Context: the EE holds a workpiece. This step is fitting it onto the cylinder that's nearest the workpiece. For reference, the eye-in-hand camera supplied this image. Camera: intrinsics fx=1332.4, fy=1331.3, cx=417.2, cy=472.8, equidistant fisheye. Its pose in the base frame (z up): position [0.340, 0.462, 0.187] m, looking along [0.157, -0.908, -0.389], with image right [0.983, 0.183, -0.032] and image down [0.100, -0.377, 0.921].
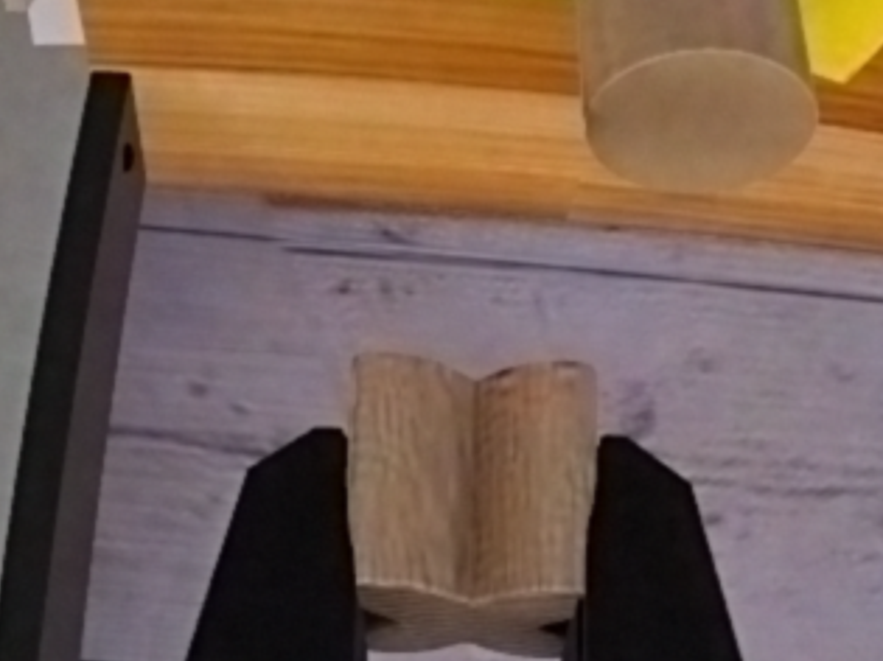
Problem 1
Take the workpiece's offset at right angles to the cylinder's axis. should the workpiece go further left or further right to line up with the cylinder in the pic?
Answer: further right
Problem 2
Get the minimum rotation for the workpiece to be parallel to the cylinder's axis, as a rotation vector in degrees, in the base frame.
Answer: [0, 0, 0]
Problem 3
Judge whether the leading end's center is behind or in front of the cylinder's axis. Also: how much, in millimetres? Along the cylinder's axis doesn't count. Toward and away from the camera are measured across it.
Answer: 2.2 mm behind
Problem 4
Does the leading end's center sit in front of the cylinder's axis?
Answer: no
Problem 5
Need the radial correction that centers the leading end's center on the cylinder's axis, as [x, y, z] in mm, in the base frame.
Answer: [25.4, 10.7, 0.0]
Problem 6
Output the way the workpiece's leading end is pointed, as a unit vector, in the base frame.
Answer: [0.00, 0.01, -1.00]
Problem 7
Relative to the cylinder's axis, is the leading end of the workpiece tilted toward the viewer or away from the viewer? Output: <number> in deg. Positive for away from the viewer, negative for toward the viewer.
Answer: 0
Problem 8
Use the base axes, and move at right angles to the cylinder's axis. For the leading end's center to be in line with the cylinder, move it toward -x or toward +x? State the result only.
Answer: +x
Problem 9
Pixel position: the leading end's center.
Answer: (472, 408)
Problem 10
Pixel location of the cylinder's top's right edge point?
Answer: (818, 126)
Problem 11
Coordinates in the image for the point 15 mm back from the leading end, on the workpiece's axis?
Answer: (469, 537)
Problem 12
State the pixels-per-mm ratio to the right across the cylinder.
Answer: 8.2
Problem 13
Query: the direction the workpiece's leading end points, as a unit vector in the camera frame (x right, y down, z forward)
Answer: [0.04, -0.92, 0.38]
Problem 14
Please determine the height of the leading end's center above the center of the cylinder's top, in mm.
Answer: 35.7
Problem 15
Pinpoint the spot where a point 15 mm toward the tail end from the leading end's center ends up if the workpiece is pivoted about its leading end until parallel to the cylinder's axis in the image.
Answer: (469, 537)
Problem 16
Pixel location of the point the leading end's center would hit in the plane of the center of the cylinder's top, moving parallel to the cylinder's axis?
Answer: (475, 146)
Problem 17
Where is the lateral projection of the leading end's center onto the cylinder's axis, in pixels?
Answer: (724, 393)
